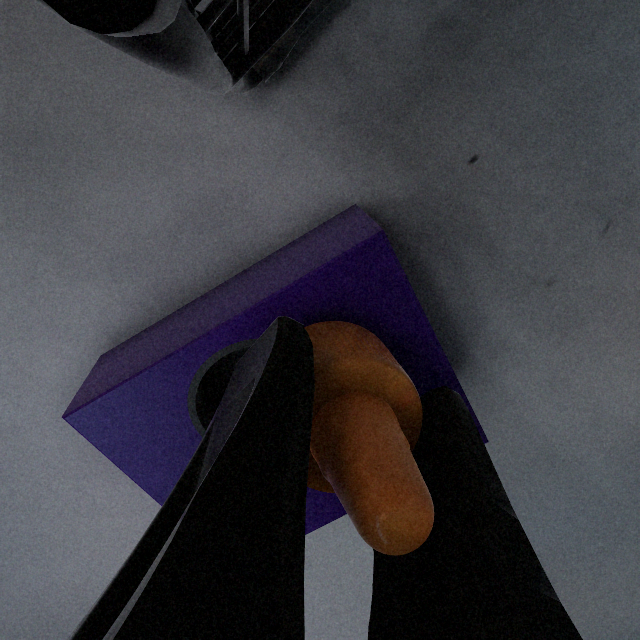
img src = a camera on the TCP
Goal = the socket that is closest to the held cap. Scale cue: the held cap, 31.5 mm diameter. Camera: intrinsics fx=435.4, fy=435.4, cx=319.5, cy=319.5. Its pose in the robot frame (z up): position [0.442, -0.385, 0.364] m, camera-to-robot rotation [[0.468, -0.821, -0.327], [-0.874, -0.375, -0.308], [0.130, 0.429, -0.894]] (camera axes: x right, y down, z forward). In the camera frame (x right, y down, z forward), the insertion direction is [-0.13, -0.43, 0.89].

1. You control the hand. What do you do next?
Tilt the held cap's tail end 5.4 deg to the left and 6.4 deg further from the camera, pivoting on its leading end. Move the held cap 15.8 mm to the left and 5.8 mm further from the camera. Then slide it straight in.
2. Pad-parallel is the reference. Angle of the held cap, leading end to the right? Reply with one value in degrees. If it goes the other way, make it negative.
0.0
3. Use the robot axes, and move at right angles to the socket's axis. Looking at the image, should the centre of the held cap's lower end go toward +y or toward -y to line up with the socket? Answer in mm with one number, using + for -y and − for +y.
-10.1
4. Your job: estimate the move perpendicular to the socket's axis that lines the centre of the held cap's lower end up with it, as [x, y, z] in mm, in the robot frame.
[-13.5, 10.1, 0.0]
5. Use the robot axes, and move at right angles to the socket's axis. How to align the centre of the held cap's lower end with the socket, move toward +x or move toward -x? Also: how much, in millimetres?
13.5 mm -x
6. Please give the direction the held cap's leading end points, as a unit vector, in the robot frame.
[-0.14, 0.02, -0.99]
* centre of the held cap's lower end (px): [328, 384]
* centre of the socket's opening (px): [263, 403]
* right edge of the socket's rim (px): [328, 393]
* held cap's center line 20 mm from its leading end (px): [352, 431]
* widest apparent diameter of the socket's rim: 133 px
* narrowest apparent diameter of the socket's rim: 108 px
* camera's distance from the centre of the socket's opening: 10.9 cm
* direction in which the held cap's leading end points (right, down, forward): [-0.21, -0.31, 0.93]
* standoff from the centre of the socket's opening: 4.4 mm
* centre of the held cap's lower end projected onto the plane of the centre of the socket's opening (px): [325, 373]
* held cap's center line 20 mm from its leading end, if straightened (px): [343, 442]
